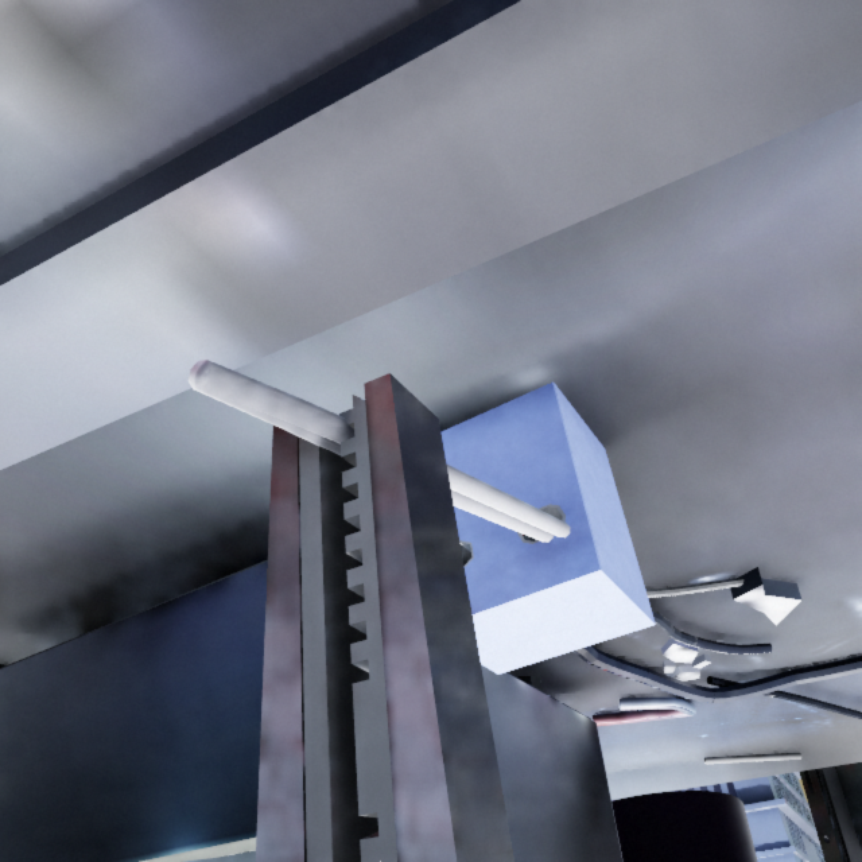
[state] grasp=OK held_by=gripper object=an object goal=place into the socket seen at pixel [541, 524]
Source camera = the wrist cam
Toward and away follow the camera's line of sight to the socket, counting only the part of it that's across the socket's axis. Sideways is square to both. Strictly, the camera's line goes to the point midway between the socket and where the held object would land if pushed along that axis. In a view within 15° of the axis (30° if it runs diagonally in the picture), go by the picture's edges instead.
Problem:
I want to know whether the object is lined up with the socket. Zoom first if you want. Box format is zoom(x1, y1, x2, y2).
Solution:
zoom(450, 380, 690, 620)
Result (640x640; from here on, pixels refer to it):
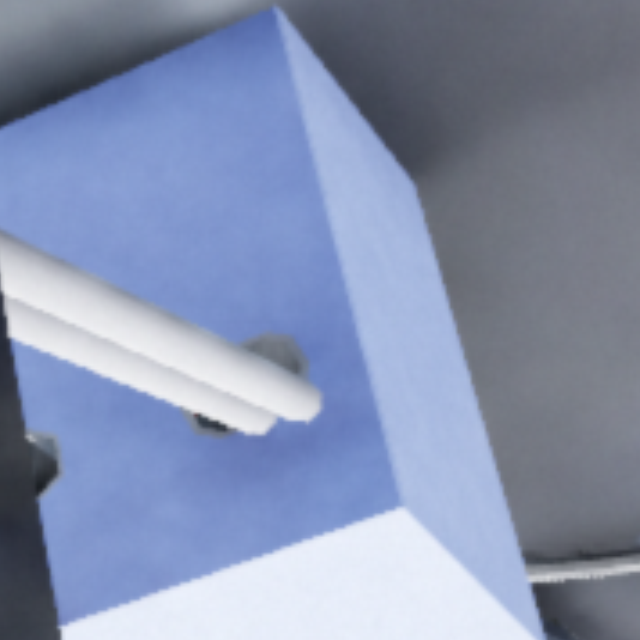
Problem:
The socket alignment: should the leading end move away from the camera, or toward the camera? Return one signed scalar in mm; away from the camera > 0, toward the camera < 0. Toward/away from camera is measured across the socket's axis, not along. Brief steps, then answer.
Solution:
Leading end at (282, 408), socket at (243, 384)
Gap along the axis ≈ 7.2 mm
Pushed straight in, it lands at (320, 445)
Its miss has a component of 97.5 px toward the camera
Scale that way ≈ 10.94 px/mm
Offset = 97.5 / 10.94 = 8.9 mm
Final answer: 8.9
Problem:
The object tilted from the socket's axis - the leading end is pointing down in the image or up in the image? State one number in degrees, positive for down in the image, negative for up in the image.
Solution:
-8
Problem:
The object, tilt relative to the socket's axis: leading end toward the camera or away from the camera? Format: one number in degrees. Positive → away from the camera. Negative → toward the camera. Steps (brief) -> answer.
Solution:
If it were straight, the object would be seen about 34° from end-on
It's seen about 22° from end-on
Its back end leans 34 - 22 = 12° toward the camera, so its leading end points away from the camera
Final answer: 12
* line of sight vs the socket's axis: 35°
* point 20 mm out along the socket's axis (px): (129, 273)
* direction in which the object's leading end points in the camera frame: [0.47, 0.26, 0.84]
